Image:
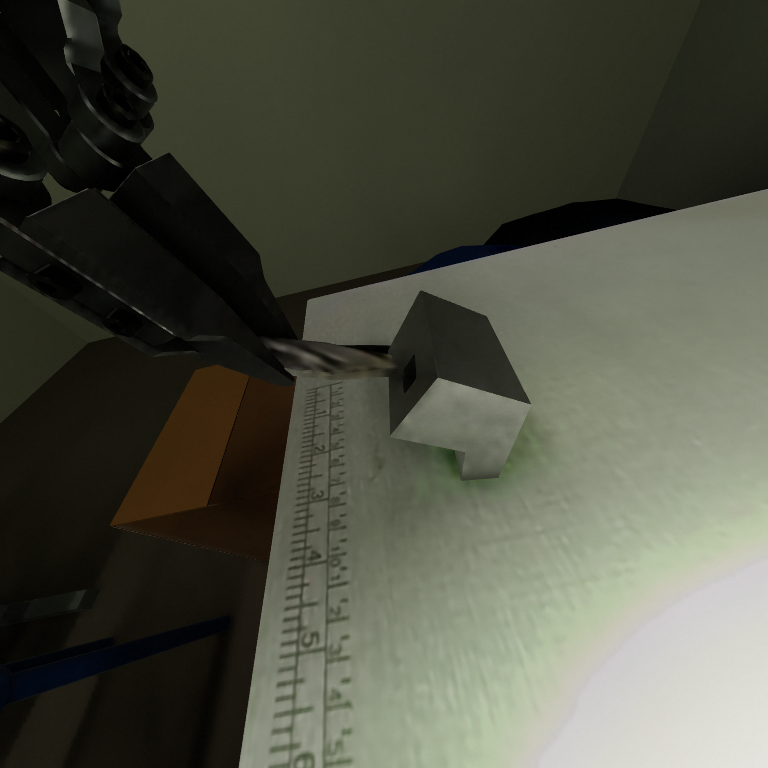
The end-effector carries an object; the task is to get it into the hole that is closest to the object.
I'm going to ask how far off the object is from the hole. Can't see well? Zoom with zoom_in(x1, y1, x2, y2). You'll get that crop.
zoom_in(320, 330, 440, 450)
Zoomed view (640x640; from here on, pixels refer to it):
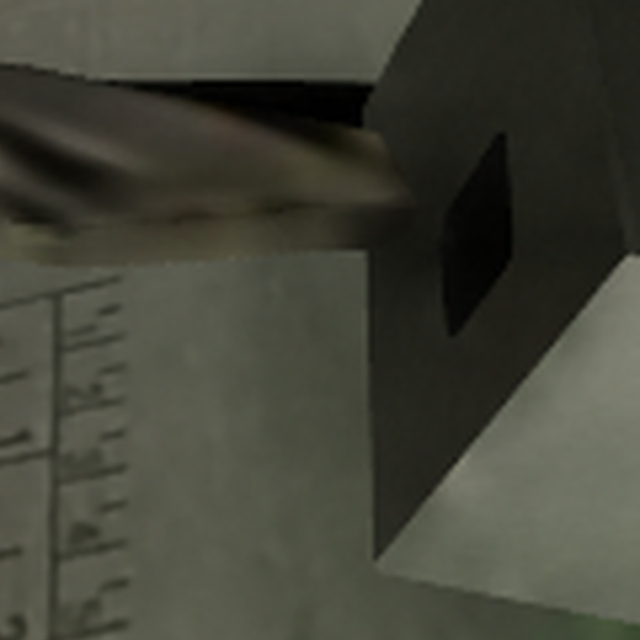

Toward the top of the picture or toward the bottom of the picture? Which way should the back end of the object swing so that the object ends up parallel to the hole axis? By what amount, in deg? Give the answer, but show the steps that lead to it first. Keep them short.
Leading end at (413,212)
20 mm back along its center line: (120,173)
If it were straight, that would be at (129,131)
The difference has a component of 43.3 px toward the bottom of the picture
At about 15.26 px/mm, that's 43.3 / 15.26 = 2.8 mm
Its back end leans asin(2.8 / 20) = 8° that way, so its leading end points toward the top of the picture
Answer: up, 8°

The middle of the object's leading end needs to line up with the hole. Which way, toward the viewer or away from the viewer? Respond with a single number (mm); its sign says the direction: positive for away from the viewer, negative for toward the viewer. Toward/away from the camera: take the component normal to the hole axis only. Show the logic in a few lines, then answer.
Leading end at (413,212), hole at (475,235)
Gap along the axis ≈ 1.1 mm
Pushed straight in, it lands at (427,216)
Its miss has a component of 51.0 px away from the viewer
Scale that way ≈ 5.31 px/mm
Offset = 51.0 / 5.31 = 9.6 mm
Answer: -9.6

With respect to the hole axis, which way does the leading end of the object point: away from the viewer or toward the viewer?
toward

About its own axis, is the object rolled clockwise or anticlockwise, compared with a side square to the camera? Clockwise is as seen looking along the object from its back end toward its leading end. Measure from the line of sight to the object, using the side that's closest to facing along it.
anticlockwise

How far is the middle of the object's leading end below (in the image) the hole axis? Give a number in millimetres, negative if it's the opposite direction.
-0.4

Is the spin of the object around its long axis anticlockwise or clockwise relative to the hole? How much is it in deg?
clockwise, 17°
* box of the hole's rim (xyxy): [439, 129, 512, 335]
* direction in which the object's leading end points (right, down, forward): [0.99, 0.13, 0.08]
